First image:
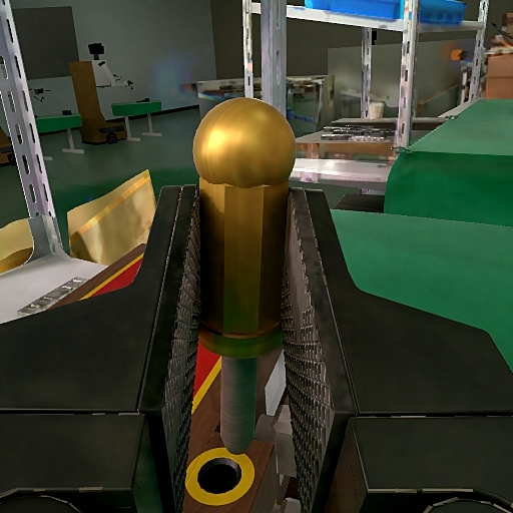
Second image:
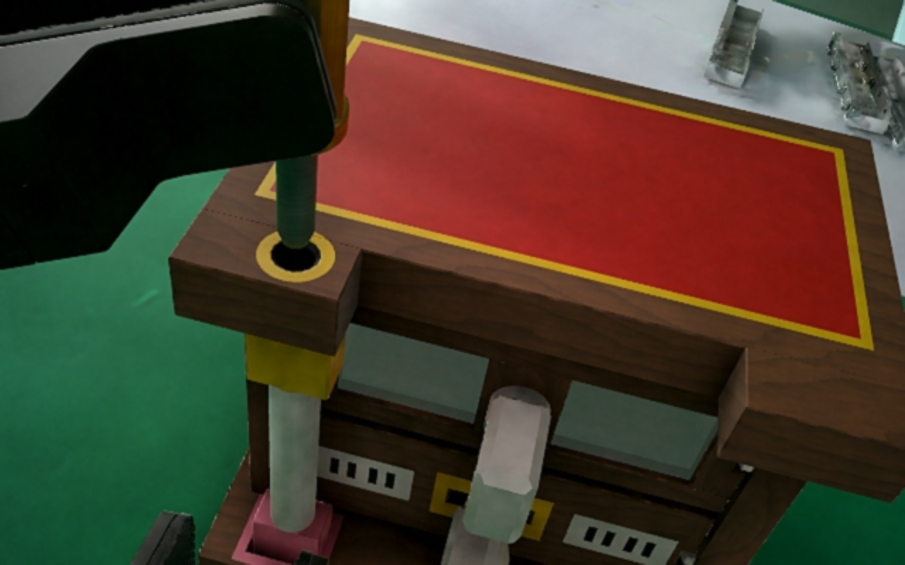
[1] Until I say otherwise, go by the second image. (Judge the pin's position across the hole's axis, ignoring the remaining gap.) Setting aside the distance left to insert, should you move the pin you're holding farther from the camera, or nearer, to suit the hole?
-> Farther
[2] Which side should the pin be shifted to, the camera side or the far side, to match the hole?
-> The far side, 4 mm.
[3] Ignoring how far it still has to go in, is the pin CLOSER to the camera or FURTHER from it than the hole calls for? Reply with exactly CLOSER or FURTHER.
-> CLOSER
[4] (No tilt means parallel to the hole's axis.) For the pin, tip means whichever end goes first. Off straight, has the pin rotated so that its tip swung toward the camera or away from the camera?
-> Away from the camera
